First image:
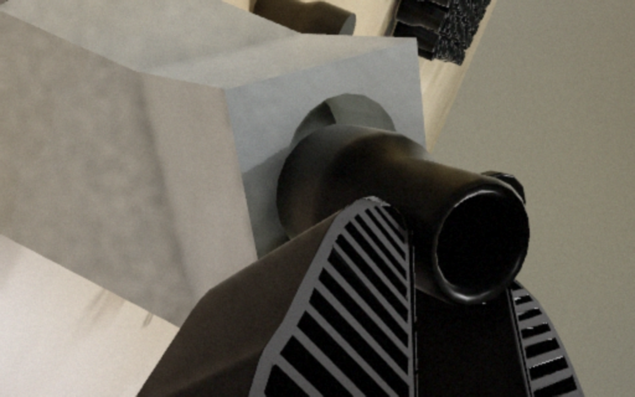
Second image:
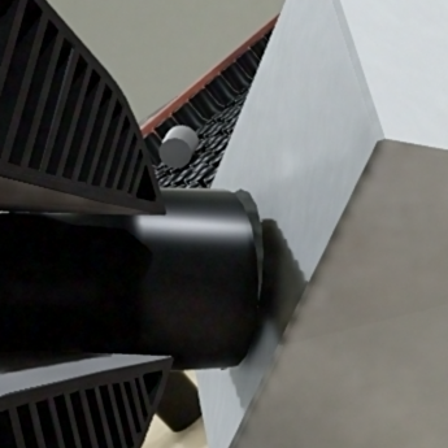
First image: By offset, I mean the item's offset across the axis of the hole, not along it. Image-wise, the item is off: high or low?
Low
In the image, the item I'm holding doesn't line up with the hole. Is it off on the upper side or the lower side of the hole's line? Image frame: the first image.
lower
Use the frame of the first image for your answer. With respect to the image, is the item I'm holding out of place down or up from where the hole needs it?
down
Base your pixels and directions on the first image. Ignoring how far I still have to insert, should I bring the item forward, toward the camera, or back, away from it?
I should bring it back.
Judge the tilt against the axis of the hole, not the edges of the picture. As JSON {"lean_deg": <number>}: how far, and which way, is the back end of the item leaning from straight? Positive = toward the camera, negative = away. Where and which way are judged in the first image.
{"lean_deg": 7}
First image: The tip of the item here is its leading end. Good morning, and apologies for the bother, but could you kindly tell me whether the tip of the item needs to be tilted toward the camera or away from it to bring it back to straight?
Toward
